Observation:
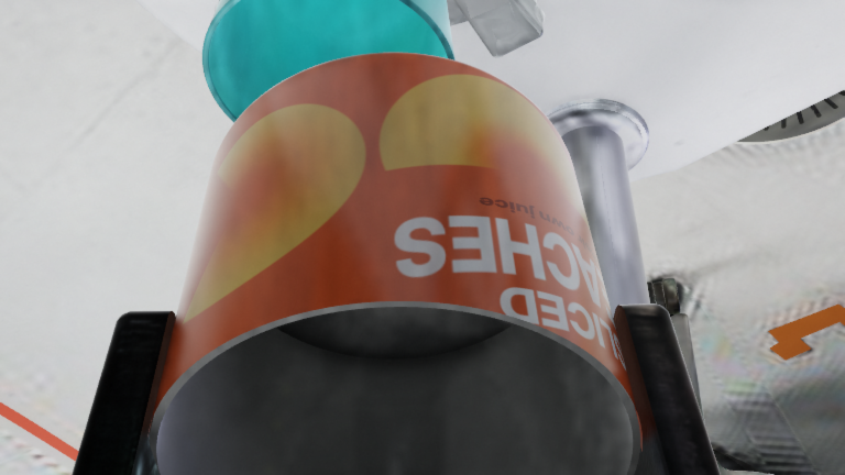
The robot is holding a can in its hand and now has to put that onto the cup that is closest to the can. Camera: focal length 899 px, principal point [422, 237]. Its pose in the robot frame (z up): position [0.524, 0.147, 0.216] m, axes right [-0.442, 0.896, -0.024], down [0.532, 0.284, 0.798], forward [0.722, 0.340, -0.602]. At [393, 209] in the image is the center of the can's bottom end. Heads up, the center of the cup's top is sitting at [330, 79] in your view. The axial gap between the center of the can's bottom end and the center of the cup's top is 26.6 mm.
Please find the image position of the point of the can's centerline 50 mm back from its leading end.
[396, 441]
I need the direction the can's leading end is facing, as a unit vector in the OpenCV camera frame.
[-0.03, -0.66, 0.75]
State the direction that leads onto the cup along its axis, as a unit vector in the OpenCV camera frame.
[0.02, -0.80, 0.60]
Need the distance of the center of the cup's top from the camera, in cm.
17.6 cm
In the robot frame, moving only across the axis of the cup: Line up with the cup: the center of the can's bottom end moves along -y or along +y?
-y
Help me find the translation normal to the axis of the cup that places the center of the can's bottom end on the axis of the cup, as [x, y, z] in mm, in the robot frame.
[0.2, -14.6, 0.0]
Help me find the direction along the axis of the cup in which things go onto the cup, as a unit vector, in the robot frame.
[0.00, 0.00, -1.00]
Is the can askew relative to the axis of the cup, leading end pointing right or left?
Left
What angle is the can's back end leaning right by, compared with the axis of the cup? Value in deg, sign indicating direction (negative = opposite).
+1.8
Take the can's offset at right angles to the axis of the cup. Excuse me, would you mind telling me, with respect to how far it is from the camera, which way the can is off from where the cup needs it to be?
Too far from the camera
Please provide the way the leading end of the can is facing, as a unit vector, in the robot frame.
[0.20, 0.04, -0.98]
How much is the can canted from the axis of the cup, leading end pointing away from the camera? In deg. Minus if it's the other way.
+11.8
